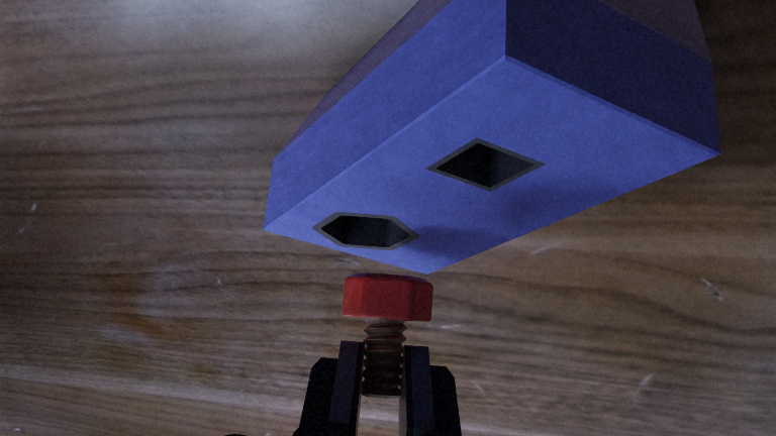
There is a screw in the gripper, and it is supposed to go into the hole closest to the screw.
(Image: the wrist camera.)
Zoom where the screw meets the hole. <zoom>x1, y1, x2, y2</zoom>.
<zoom>230, 96, 570, 436</zoom>
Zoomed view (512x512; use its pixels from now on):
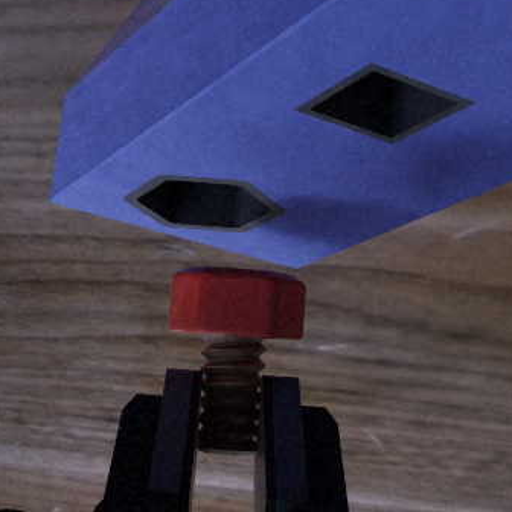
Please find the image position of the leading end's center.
[240, 271]
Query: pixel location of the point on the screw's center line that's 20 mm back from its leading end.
[231, 378]
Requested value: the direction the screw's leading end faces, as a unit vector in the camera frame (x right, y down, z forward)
[0.08, -0.99, 0.14]
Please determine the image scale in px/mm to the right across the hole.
5.1
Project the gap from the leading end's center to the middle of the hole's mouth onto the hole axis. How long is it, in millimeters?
14 mm
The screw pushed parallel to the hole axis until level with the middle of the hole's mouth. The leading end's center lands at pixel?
[245, 201]
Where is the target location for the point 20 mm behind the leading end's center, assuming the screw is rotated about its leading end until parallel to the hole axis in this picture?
[232, 375]
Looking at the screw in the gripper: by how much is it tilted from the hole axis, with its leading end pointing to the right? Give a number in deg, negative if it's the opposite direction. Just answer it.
0
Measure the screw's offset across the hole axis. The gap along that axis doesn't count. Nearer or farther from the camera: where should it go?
farther
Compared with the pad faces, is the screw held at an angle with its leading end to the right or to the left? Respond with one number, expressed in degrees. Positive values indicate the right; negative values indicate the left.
0
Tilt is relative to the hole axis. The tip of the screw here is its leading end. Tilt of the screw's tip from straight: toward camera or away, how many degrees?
Toward, 14°
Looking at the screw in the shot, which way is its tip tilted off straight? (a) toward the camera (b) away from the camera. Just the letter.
a
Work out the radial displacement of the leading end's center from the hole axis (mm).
9
